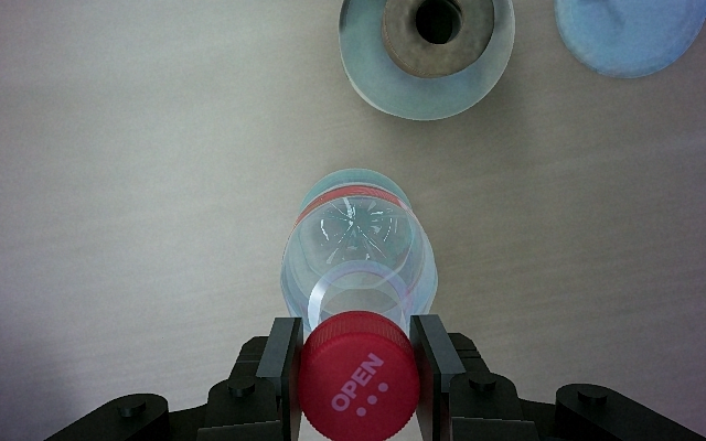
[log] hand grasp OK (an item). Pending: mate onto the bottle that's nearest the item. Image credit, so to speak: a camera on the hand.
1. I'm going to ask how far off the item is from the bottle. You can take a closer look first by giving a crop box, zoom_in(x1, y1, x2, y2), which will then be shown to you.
zoom_in(240, 151, 530, 441)
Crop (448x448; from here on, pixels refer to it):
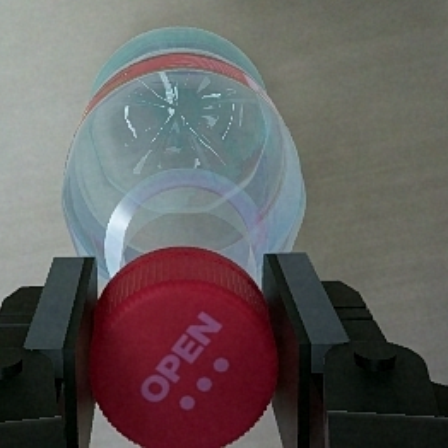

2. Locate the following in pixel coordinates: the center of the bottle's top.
(186, 248)

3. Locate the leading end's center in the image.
(181, 330)

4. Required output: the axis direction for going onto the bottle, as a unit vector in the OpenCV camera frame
[-0.01, -0.19, 0.98]

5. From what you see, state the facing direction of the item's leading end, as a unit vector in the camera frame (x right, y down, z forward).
[-0.02, -0.18, 0.98]

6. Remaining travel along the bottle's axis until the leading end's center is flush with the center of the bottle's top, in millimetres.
32 mm

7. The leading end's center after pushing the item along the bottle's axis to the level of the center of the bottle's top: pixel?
(179, 260)

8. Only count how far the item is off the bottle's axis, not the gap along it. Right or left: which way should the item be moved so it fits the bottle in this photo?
right

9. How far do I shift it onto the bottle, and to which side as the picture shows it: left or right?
2 mm to the right

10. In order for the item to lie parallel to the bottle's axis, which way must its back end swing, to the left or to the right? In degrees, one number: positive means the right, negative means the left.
-1

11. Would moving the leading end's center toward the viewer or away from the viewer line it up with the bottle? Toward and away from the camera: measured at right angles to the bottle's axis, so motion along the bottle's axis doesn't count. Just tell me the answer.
toward

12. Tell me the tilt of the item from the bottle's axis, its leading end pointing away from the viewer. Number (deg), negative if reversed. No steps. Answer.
1
